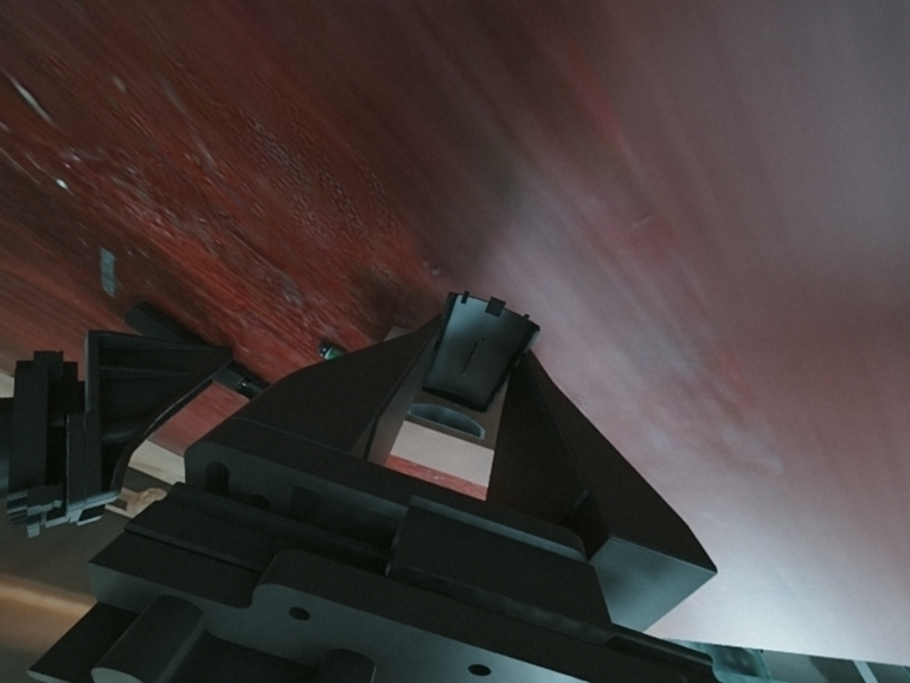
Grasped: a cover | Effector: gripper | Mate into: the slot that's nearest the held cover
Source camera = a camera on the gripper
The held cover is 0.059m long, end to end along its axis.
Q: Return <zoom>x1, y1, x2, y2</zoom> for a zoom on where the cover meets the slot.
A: <zoom>310, 230, 550, 470</zoom>
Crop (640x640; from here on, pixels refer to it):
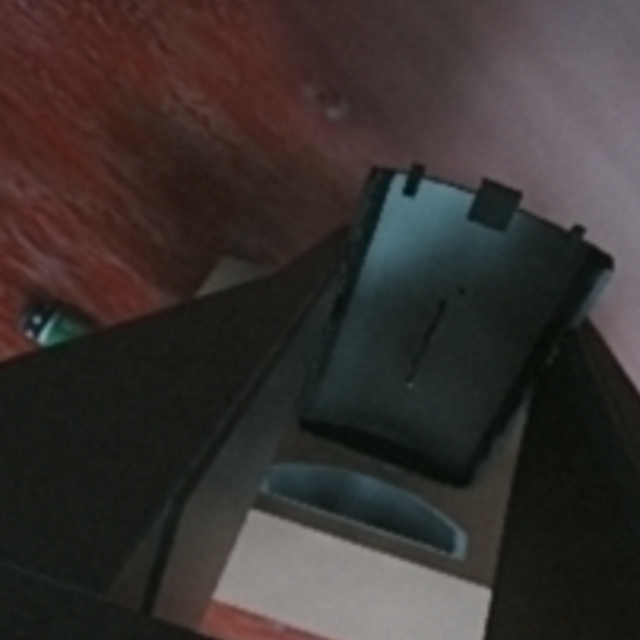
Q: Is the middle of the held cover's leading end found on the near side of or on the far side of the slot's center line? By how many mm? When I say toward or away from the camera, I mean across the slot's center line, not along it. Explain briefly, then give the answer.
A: Leading end at (382,450), slot at (363,500)
Gap along the axis ≈ 14.1 mm
Pushed straight in, it lands at (367,492)
Its miss has a component of 8.3 px to the far side
Scale that way ≈ 4.26 px/mm
Offset = 8.3 / 4.26 = 1.9 mm
So: far side, 1.9 mm
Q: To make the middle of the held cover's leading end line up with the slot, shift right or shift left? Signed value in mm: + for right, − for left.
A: -0.1
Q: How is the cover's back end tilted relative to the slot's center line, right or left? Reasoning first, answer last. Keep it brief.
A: Leading end at (382,450)
50 mm back along its center line: (477,244)
If it were straight, that would be at (457,244)
The difference has a component of 19.0 px right
At about 6.91 px/mm, that's 19.0 / 6.91 = 2.7 mm
Its back end leans asin(2.7 / 50) = 3° that way, so its leading end points left
So: right
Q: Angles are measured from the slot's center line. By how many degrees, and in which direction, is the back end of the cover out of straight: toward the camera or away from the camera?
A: 2°, away from the camera
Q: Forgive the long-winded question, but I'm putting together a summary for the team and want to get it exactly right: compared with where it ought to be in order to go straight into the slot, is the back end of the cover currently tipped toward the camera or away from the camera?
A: Away
